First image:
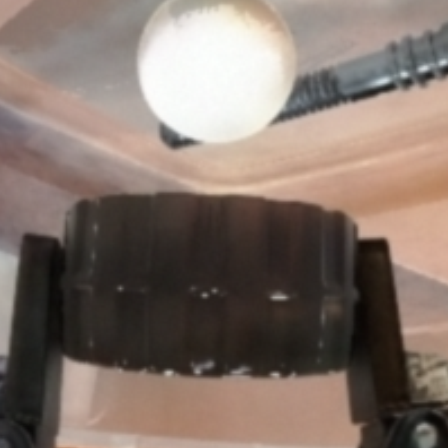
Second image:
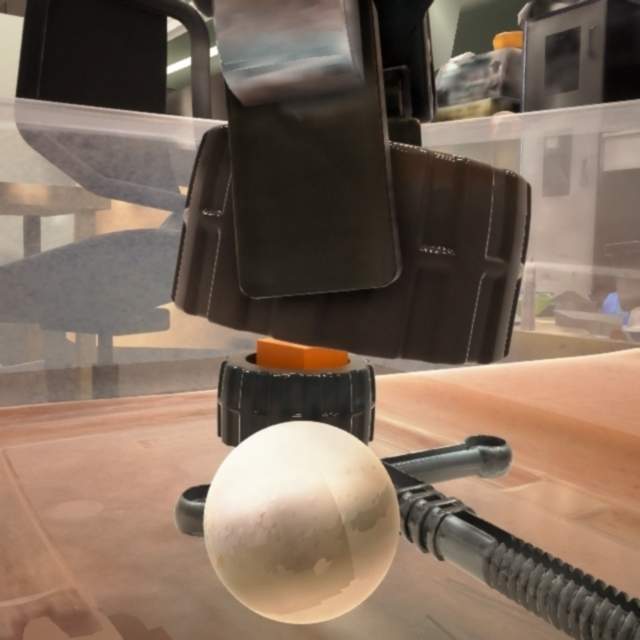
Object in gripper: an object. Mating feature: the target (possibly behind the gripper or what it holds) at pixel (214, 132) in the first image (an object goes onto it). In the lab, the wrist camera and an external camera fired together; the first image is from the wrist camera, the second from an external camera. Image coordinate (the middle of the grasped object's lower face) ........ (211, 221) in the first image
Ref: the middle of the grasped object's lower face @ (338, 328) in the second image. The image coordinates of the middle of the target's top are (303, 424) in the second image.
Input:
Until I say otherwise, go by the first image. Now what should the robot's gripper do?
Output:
Tilt the object's back end 8.5° closer to the camera, pivoting on its leading end. Move the object 6.1 mm closer to the camera. Then slide it straight on.
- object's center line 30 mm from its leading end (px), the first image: (206, 362)
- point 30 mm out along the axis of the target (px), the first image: (210, 268)
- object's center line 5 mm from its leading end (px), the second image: (342, 302)
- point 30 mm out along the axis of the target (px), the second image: (306, 263)
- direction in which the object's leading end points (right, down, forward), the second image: [-0.16, 0.98, 0.11]
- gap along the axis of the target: 18.1 mm
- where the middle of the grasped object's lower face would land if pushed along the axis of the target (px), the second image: (336, 426)
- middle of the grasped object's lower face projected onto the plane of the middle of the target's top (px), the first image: (214, 145)
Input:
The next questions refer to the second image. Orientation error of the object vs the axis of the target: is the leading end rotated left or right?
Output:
left
